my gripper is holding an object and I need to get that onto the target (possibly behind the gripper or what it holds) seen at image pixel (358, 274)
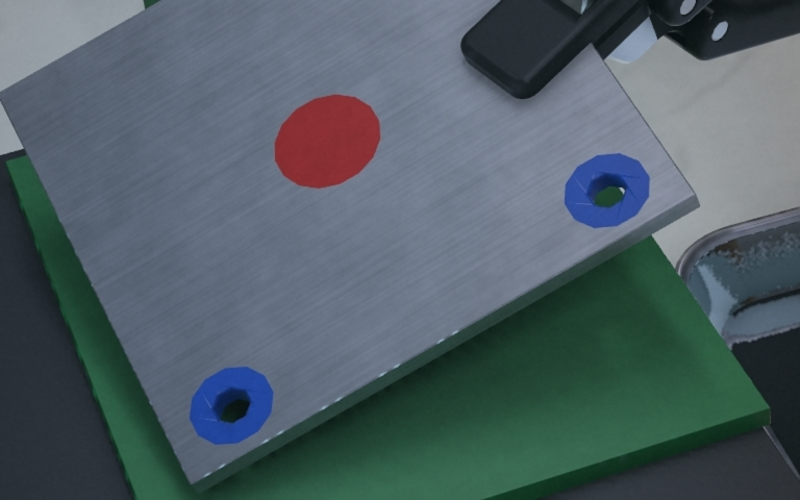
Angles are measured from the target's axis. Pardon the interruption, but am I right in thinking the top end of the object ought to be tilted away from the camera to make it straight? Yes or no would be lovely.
Yes

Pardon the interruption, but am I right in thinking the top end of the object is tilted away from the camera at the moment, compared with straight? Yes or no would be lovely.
No

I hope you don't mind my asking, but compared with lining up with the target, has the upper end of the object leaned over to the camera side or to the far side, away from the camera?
Camera side

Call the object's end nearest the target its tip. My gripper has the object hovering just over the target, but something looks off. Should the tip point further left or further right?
Further left.

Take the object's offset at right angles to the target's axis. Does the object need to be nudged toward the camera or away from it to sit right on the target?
Toward it

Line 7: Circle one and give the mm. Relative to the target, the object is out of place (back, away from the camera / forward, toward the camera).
Back, away from the camera, 2.5 mm

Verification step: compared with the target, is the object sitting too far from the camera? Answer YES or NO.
YES

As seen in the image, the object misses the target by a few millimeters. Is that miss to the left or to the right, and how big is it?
To the left, 1.3 mm

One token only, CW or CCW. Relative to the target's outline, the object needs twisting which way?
CW

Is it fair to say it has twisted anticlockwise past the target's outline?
Yes

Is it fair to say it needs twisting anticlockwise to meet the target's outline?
No
